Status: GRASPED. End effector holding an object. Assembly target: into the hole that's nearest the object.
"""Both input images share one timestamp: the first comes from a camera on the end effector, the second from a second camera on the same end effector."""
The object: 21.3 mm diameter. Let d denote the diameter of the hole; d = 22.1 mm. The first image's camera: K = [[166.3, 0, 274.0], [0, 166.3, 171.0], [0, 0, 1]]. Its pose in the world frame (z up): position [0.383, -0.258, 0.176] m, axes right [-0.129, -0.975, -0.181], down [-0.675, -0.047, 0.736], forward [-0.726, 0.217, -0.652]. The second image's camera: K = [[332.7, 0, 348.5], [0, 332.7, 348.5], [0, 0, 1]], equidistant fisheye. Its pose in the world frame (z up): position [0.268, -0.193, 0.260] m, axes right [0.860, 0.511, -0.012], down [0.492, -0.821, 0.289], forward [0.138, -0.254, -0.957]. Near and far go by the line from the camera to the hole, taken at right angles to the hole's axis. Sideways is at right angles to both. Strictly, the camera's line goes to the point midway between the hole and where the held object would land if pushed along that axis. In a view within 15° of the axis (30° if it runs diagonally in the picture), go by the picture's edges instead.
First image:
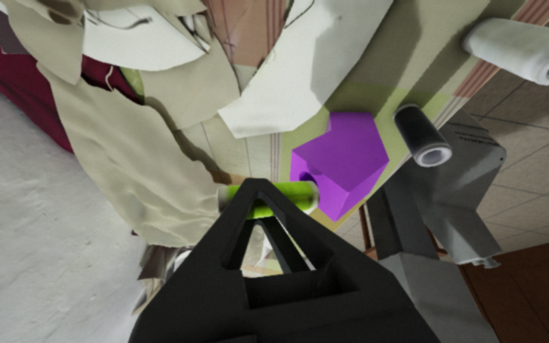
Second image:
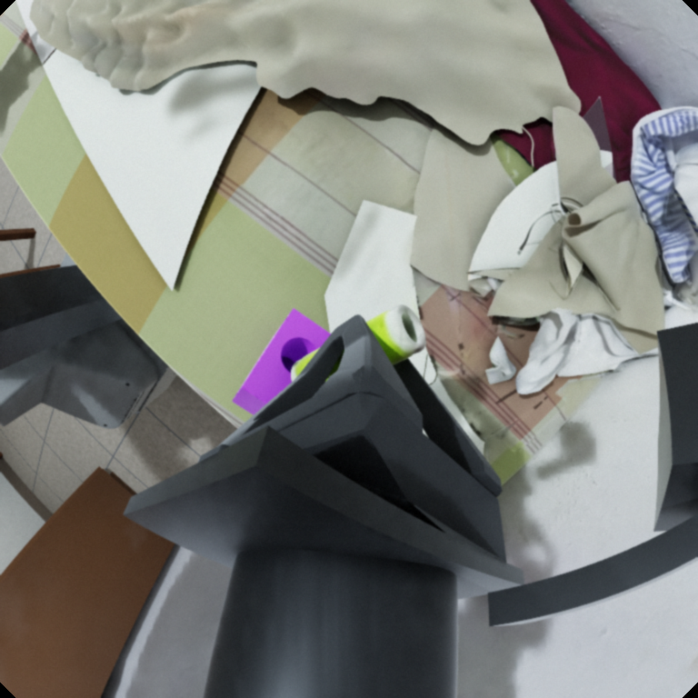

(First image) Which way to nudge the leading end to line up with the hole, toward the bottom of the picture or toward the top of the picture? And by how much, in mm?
8.9 mm up
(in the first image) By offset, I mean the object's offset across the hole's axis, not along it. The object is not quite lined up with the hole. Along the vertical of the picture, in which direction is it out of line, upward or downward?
Downward
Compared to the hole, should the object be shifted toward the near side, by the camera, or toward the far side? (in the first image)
Toward the far side, 12.3 mm.
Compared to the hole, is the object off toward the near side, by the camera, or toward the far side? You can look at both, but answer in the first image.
Toward the near side, 12.3 mm.
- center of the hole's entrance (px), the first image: (308, 183)
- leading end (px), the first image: (312, 194)
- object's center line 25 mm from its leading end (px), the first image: (280, 198)
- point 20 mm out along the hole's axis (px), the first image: (289, 195)
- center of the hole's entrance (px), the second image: (300, 356)
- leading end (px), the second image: (305, 379)
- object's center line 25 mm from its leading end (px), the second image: (340, 362)
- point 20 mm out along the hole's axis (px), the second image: (312, 345)
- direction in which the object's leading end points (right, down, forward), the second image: [-0.73, 0.37, 0.58]
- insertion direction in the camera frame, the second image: [-0.43, 0.29, 0.86]
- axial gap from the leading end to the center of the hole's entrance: 10.6 mm
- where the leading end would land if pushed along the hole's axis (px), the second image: (299, 383)
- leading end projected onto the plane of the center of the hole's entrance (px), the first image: (322, 187)
